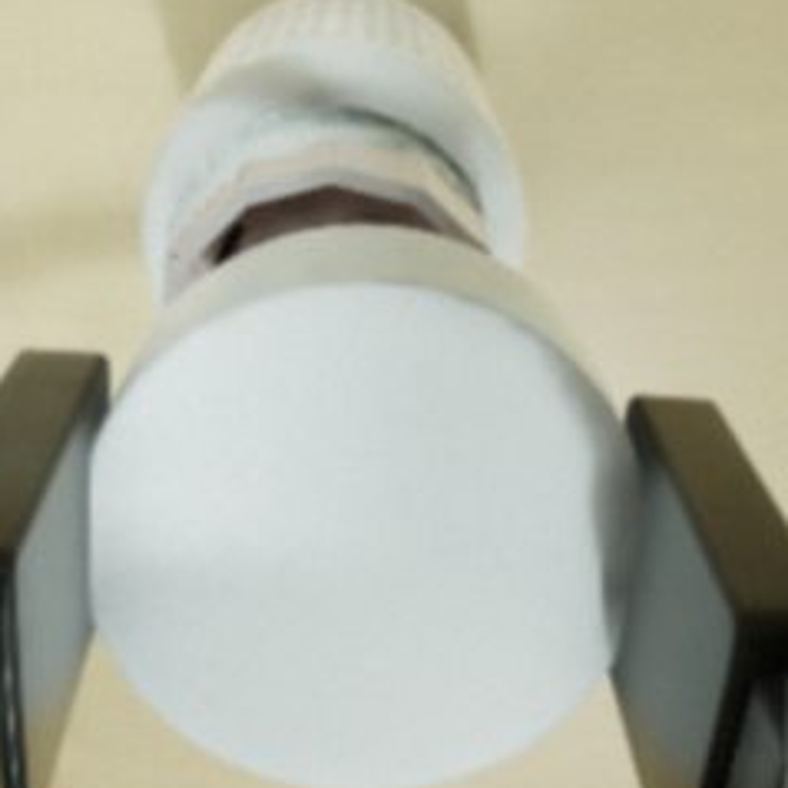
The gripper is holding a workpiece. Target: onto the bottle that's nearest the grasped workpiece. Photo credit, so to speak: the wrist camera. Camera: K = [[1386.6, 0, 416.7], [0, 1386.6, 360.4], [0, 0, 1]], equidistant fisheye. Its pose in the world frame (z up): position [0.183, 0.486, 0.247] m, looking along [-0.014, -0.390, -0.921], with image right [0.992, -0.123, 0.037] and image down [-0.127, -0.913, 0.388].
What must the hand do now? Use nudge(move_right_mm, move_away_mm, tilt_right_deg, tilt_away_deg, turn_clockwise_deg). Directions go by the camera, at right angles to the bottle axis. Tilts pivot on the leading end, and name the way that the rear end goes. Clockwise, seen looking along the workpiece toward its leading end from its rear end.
nudge(-3.2, -0.1, 1, 4, 0)
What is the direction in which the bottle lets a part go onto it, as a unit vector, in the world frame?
[0.00, 0.00, -1.00]
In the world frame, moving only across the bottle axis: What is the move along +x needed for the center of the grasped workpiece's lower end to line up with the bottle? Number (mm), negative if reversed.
-3
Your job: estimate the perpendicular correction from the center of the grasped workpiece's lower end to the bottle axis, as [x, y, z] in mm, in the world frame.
[-3.1, 0.6, 0.0]
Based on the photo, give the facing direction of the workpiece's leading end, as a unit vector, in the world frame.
[0.00, -0.08, -1.00]
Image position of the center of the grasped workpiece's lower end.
(363, 474)
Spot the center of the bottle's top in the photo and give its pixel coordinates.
(333, 339)
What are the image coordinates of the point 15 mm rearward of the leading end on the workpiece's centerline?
(362, 551)
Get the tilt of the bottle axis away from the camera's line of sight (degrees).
22°
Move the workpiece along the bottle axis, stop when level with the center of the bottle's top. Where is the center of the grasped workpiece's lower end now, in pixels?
(363, 340)
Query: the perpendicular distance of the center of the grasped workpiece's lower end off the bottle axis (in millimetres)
3 mm
